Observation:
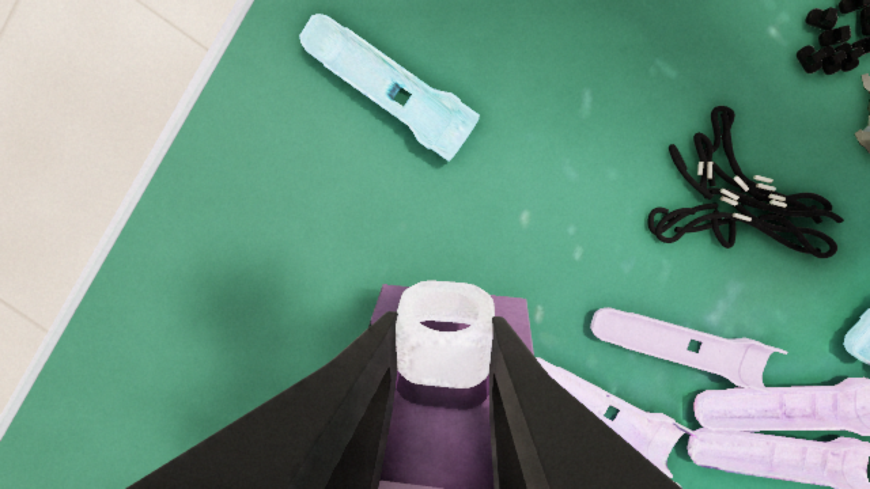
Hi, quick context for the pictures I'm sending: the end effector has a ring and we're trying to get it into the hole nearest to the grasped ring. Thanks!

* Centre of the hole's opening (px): (443, 367)
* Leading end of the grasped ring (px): (444, 349)
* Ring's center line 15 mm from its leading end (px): (445, 309)
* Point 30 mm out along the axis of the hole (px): (450, 292)
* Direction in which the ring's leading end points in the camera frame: [-0.02, 0.85, 0.52]
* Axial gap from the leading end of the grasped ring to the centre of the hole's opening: 12 mm
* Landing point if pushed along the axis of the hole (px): (441, 378)

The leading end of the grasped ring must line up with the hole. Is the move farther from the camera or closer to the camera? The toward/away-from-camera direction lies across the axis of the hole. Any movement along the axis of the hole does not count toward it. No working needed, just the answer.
Farther

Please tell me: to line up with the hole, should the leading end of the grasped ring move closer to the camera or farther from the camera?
Farther
